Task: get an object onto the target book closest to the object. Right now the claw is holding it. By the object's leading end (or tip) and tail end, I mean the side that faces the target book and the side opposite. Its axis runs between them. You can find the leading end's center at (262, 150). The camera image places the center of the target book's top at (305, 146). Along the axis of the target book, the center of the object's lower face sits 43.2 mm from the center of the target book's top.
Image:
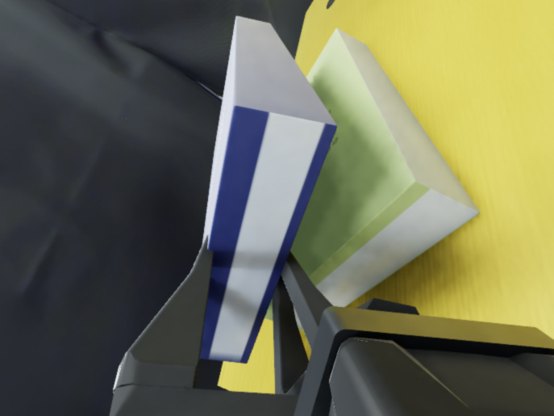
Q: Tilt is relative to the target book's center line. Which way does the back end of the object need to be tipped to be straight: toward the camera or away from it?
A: The back end needs to be tipped toward the camera.

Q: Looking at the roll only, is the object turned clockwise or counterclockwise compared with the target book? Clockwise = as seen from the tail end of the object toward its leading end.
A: Counterclockwise

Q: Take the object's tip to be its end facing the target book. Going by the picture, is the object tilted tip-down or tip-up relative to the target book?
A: tip-up

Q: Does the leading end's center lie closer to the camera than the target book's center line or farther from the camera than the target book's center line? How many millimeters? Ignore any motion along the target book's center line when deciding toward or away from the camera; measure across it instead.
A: Hard to tell from this view: somewhere between 41 mm closer and 30 mm closer. I'd look again from closer, or from another side.

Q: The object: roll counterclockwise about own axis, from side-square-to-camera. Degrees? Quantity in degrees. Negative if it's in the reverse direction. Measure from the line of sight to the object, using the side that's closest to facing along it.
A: -27

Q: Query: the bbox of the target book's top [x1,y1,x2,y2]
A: [261, 27, 416, 317]

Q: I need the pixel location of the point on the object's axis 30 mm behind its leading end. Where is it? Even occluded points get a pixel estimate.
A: (225, 144)

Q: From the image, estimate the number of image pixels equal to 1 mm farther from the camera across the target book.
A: 0.4

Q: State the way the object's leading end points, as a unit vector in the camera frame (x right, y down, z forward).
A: [0.98, 0.15, 0.12]

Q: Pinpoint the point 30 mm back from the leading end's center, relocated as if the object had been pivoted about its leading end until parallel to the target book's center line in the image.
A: (228, 135)

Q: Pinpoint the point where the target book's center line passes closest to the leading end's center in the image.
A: (264, 126)
